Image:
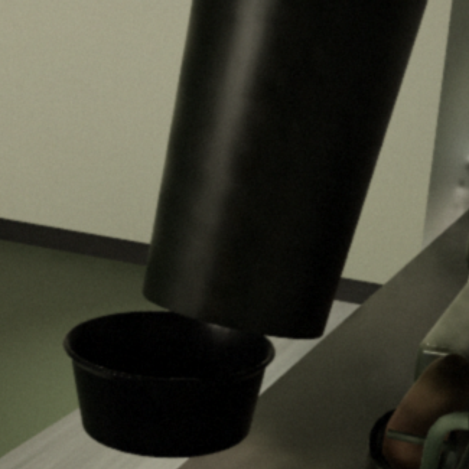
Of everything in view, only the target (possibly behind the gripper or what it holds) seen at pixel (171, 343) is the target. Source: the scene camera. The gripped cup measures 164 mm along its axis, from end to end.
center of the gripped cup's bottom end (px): (233, 313)
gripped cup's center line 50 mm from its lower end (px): (263, 185)
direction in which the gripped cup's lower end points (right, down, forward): [-0.24, 0.95, 0.18]
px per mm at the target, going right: 2.5
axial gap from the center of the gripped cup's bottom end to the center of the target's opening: 22 mm
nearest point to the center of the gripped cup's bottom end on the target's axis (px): (173, 291)
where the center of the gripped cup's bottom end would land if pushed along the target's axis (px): (230, 367)
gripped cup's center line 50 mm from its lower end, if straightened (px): (240, 183)
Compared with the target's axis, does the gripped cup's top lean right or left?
right
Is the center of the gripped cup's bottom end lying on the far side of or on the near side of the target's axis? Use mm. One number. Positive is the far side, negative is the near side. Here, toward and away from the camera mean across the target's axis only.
-25
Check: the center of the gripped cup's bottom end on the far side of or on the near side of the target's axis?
near side
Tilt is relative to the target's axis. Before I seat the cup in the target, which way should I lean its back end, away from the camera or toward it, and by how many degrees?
Toward the camera, by 9 degrees.
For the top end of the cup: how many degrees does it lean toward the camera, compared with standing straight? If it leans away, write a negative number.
-9°
